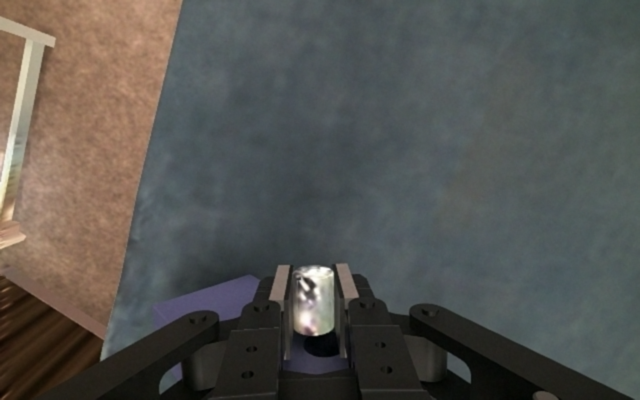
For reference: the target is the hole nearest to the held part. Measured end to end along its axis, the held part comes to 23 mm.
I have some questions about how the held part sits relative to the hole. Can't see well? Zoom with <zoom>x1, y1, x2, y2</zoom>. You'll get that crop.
<zoom>260, 260, 390, 390</zoom>
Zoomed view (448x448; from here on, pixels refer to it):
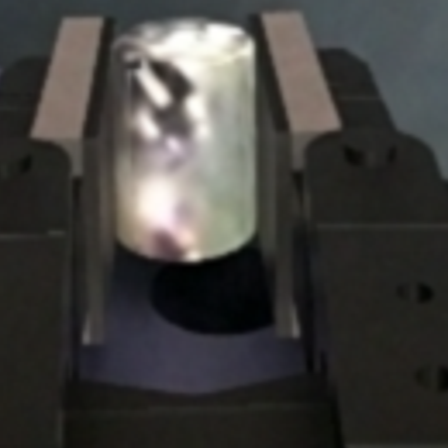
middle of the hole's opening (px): (225, 288)
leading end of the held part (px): (186, 226)
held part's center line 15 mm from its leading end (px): (185, 105)
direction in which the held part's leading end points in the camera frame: [0.01, 0.99, 0.13]
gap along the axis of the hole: 8 mm
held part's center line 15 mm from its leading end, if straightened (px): (185, 109)
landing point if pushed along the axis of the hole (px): (187, 288)

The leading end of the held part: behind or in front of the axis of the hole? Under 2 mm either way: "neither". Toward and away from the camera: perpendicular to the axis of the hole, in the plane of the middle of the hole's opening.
neither
